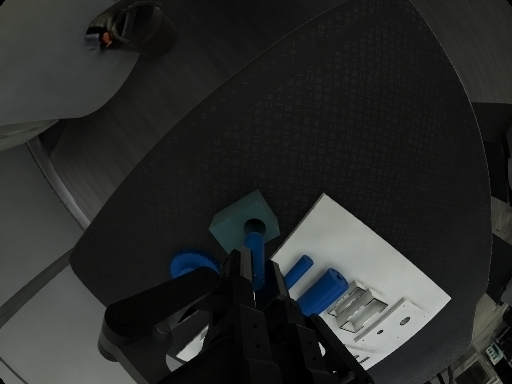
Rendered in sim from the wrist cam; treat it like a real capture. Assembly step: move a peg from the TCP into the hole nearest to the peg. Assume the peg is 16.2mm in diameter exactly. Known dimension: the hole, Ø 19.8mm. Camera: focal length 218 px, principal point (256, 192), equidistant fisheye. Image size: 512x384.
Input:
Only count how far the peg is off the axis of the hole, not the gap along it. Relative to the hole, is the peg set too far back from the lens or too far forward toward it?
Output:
Too far back from the lens, 4 mm.
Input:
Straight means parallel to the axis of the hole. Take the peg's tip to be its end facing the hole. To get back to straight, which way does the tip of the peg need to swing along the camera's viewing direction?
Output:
Away from the camera
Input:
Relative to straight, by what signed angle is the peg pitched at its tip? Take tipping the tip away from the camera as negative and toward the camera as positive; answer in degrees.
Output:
+6°
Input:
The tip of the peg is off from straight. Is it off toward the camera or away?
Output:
toward
